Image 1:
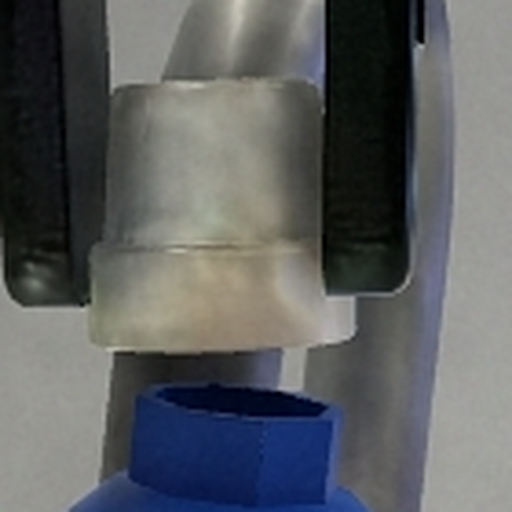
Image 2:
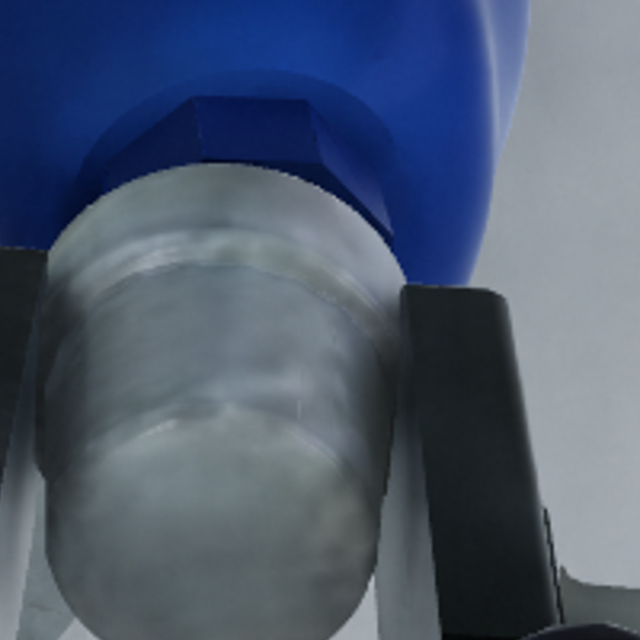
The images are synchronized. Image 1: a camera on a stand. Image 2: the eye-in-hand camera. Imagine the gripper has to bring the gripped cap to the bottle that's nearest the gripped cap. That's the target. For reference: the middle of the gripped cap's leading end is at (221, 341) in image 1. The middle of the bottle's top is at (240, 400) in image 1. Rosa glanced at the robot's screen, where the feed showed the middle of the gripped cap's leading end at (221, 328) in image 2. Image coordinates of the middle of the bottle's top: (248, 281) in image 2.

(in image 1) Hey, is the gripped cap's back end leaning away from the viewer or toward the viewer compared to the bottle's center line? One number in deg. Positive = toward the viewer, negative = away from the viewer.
-1

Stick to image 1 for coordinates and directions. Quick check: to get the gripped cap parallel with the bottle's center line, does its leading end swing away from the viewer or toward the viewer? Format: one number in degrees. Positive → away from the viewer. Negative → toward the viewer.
1

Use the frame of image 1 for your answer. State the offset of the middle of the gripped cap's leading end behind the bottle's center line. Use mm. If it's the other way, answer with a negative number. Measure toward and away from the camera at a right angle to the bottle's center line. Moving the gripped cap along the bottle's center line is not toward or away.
0

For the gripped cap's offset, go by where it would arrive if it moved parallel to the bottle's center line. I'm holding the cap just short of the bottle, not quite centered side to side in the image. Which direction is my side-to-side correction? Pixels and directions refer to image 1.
Rightward.

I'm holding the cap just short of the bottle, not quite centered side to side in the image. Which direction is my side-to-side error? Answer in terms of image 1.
Leftward.

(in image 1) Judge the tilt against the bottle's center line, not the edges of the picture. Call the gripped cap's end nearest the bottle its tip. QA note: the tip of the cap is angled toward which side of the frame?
Right
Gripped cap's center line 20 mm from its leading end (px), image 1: (217, 121)
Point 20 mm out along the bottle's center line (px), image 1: (261, 184)
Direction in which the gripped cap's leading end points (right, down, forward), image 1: [0.03, 0.98, 0.21]
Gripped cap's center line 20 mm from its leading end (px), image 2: (214, 516)
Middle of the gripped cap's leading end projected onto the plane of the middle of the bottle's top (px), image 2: (213, 282)
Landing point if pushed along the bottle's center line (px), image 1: (216, 397)

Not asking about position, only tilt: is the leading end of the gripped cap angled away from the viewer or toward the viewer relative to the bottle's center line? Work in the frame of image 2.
Away

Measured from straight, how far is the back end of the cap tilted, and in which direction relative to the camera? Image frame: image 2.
2°, toward the camera
